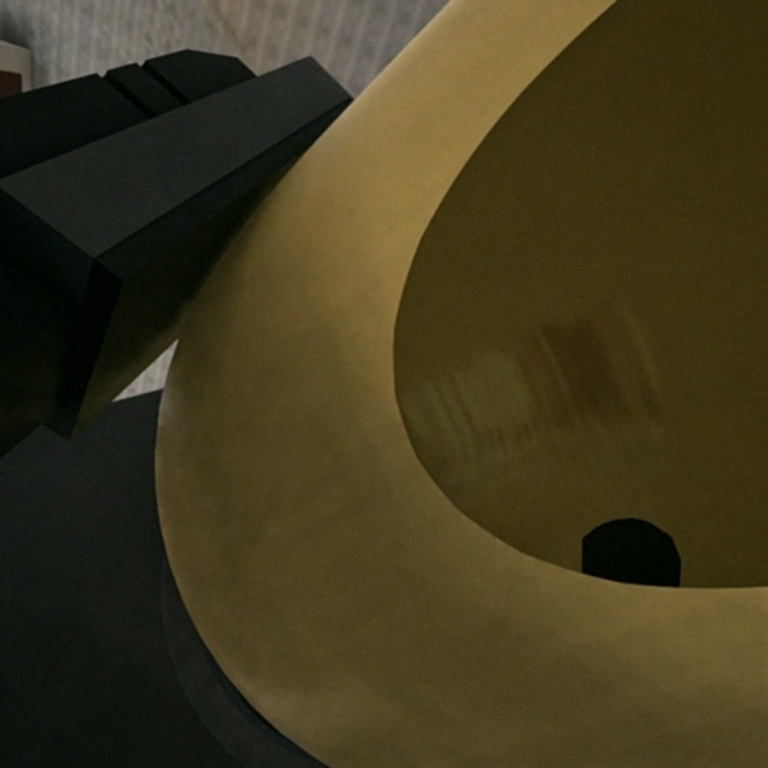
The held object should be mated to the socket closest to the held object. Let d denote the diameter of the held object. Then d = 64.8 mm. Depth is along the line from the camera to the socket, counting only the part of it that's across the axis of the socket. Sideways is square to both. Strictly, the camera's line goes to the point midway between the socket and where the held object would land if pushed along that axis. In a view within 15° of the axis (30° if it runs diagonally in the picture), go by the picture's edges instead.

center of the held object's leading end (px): (368, 501)
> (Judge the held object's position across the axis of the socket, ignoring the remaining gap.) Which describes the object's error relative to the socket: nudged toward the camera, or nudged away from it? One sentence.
It's nudged away from the camera.
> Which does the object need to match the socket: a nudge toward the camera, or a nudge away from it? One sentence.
It needs a nudge toward the camera.
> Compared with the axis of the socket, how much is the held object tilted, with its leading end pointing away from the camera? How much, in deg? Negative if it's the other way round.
2
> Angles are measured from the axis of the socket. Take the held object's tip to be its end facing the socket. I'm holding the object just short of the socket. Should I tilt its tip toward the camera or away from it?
Toward the camera.
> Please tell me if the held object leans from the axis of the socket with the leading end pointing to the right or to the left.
left
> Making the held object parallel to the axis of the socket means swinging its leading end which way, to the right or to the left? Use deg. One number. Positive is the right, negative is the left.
14
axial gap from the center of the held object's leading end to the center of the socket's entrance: 10.2 mm
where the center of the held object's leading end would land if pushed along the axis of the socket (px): (360, 520)
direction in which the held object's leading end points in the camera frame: [-0.37, 0.42, 0.83]
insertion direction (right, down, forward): [-0.18, 0.57, 0.80]
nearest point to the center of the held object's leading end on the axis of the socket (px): (391, 522)
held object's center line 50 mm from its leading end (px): (572, 374)
